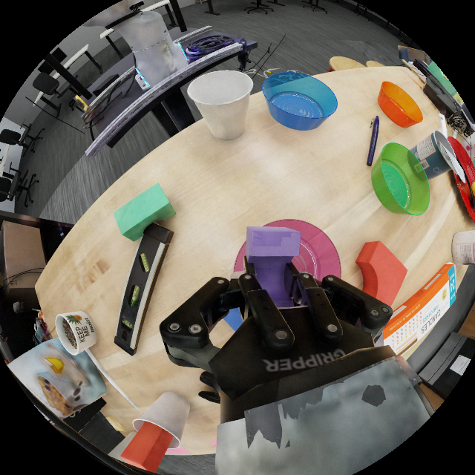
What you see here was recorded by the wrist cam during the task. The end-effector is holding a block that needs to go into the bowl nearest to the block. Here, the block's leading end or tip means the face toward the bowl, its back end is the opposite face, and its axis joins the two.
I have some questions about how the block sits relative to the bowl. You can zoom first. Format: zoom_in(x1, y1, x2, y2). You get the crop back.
zoom_in(80, 120, 370, 410)
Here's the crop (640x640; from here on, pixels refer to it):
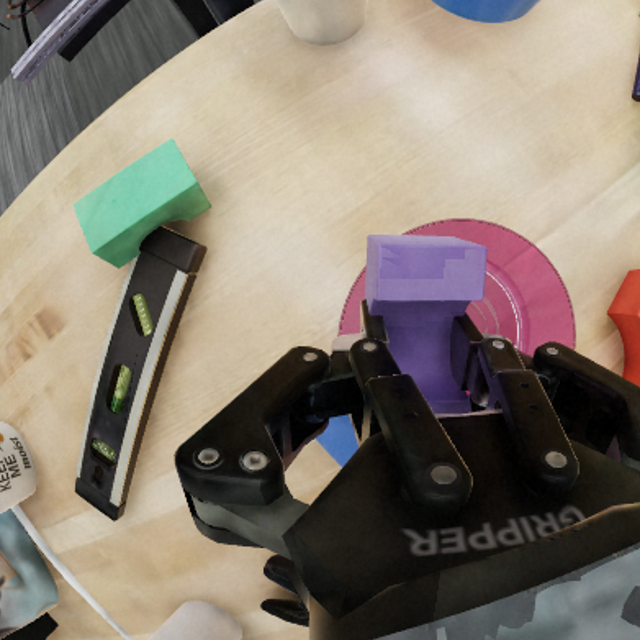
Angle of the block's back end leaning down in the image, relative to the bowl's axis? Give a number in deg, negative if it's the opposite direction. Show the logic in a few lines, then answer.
Leading end at (406, 322)
30 mm back along its center line: (422, 346)
If it were straight, that would be at (412, 327)
The difference has a component of 19.2 px down in the image
At about 2.75 px/mm, that's 19.2 / 2.75 = 7.0 mm
Its back end leans asin(7.0 / 30) = 13° that way, so its leading end points up in the image
Answer: 13
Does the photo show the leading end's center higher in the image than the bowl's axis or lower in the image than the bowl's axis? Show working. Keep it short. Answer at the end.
Leading end at (406, 322), bowl at (463, 344)
Gap along the axis ≈ 12.5 mm
Pushed straight in, it lands at (405, 320)
Its miss has a component of 24.8 px up in the image
Scale that way ≈ 2.13 px/mm
Offset = 24.8 / 2.13 = 11.6 mm
Answer: Higher
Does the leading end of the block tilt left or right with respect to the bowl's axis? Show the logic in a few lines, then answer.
Leading end at (406, 322)
30 mm back along its center line: (422, 346)
If it were straight, that would be at (412, 327)
The difference has a component of 10.8 px right
At about 2.75 px/mm, that's 10.8 / 2.75 = 3.9 mm
Its back end leans asin(3.9 / 30) = 7° that way, so its leading end points left
Answer: Left
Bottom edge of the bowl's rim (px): (458, 459)
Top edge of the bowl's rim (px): (461, 220)
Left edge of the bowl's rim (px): (339, 345)
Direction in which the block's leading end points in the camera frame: [-0.05, -0.14, 0.99]
